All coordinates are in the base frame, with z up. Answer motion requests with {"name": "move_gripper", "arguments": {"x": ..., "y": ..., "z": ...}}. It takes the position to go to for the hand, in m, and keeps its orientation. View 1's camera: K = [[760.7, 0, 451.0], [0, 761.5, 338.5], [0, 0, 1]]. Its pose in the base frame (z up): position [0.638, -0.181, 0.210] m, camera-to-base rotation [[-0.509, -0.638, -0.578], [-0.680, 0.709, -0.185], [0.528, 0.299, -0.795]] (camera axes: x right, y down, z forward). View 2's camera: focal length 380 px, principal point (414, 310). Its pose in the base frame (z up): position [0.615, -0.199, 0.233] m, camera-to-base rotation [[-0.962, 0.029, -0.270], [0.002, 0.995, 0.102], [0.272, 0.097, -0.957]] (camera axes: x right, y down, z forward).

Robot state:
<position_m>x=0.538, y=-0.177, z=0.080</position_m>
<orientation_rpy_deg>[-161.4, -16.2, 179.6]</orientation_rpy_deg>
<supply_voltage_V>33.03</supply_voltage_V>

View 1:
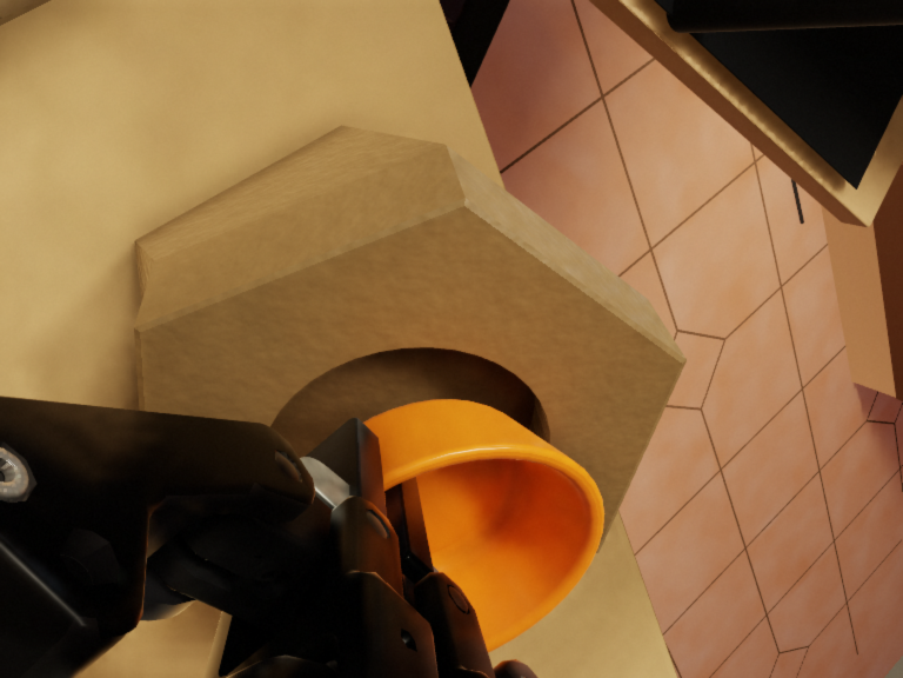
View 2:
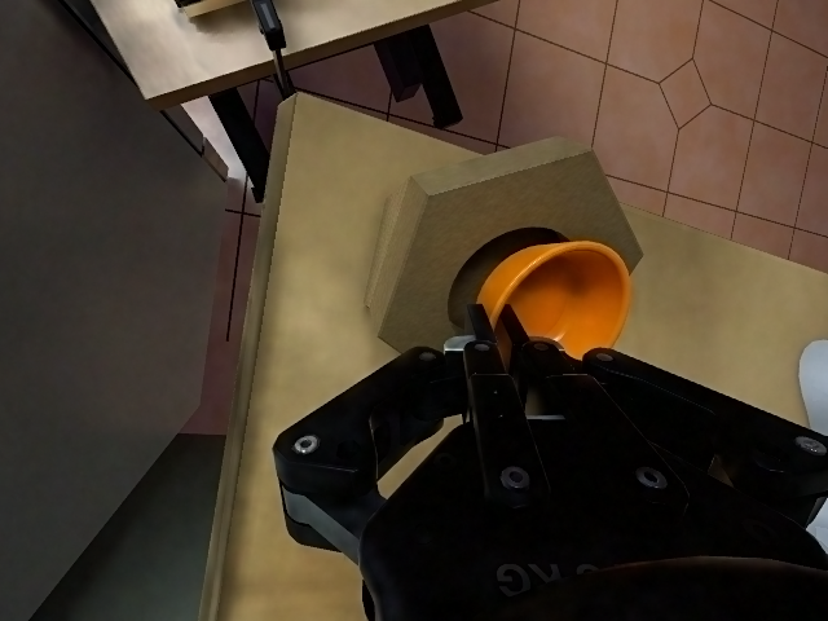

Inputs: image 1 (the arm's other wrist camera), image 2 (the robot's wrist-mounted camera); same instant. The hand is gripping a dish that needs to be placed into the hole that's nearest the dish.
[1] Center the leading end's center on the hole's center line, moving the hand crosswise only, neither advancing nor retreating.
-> {"name": "move_gripper", "arguments": {"x": 0.541, "y": -0.178, "z": 0.081}}
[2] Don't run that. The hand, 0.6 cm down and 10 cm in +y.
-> {"name": "move_gripper", "arguments": {"x": 0.538, "y": -0.077, "z": 0.074}}
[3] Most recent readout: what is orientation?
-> [-161.4, -16.2, 179.6]
